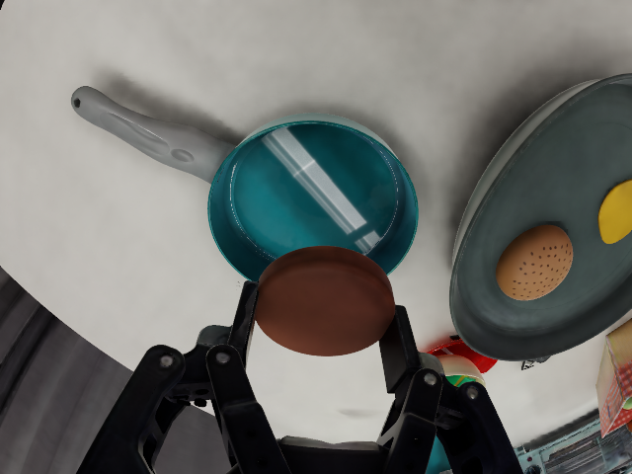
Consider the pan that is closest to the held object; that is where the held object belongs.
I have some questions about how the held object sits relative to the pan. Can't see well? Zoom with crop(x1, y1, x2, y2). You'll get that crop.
crop(130, 100, 480, 450)
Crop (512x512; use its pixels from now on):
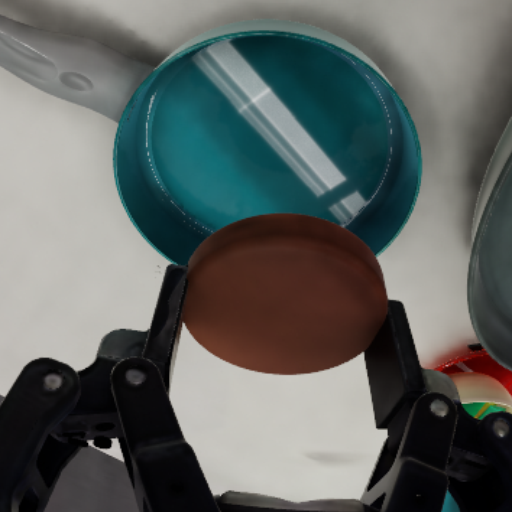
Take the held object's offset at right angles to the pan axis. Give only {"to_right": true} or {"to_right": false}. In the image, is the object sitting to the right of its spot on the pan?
{"to_right": true}
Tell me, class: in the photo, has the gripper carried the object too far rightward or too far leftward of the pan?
It has carried it too far rightward.
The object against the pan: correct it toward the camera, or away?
toward the camera
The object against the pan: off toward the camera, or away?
away
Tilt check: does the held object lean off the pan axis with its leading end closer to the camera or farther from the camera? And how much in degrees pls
Closer, 0.3 deg
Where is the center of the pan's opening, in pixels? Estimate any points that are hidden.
(265, 185)
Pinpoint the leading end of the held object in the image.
(285, 289)
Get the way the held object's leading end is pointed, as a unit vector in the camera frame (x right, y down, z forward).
[0.04, -0.59, 0.80]
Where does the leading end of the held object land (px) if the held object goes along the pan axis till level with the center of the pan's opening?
(287, 221)
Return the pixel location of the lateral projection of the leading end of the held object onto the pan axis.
(259, 251)
